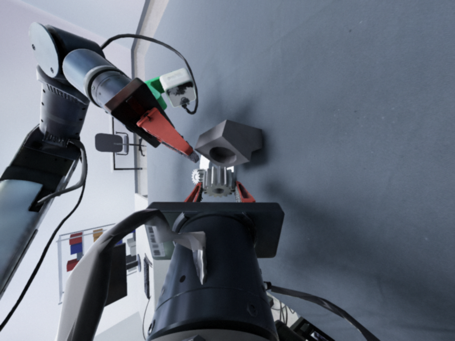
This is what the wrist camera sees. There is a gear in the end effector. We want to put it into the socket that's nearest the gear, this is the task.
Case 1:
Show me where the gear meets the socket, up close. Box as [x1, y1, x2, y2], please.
[170, 110, 270, 210]
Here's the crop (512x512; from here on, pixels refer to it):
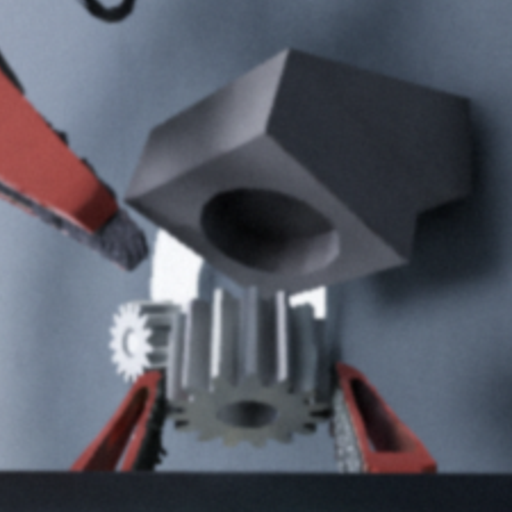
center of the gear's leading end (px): [248, 330]
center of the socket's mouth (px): [269, 234]
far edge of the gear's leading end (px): [240, 368]
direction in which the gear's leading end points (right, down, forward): [-0.02, -0.83, 0.55]
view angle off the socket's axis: 56 degrees
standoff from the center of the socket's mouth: 41 mm
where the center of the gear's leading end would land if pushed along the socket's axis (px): [280, 211]
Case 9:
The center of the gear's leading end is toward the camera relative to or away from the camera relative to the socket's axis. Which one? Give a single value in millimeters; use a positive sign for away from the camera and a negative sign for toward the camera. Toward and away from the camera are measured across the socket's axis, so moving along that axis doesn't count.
-14
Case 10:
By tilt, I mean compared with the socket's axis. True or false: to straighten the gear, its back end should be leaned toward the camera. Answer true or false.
false
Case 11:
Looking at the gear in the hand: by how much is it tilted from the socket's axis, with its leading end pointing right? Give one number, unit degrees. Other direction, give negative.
-12
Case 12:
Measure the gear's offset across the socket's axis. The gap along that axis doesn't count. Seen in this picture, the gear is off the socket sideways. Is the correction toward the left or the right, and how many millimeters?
Toward the left, 1 mm
